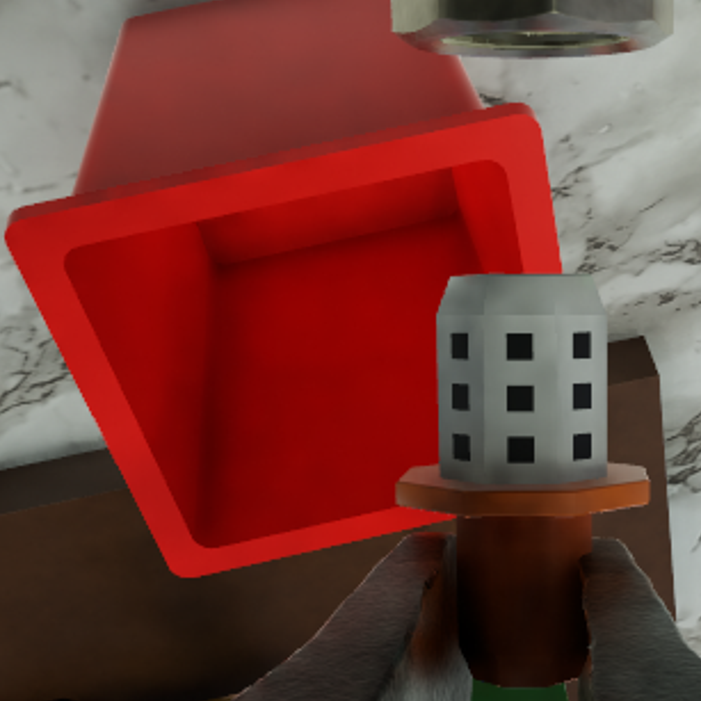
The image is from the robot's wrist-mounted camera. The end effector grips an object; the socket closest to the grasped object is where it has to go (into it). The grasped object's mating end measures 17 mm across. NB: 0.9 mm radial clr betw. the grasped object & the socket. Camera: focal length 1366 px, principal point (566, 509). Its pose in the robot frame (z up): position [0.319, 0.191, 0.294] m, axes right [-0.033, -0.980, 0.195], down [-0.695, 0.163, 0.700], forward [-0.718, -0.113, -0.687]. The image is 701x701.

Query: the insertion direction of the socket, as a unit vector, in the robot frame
[0.83, -0.12, -0.54]

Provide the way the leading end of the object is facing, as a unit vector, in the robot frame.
[0.80, -0.14, -0.59]

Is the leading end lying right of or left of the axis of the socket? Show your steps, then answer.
Leading end at (522, 274), socket at (535, 44)
Gap along the axis ≈ 22.3 mm
Pushed straight in, it lands at (517, 44)
Its miss has a component of 17.1 px left
Scale that way ≈ 10.16 px/mm
Offset = 17.1 / 10.16 = 1.7 mm
Answer: left
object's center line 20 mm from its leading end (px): (524, 469)
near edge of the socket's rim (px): (535, 32)
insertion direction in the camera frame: [-0.01, -0.98, -0.21]
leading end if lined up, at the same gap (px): (538, 274)
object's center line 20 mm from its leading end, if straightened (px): (525, 467)
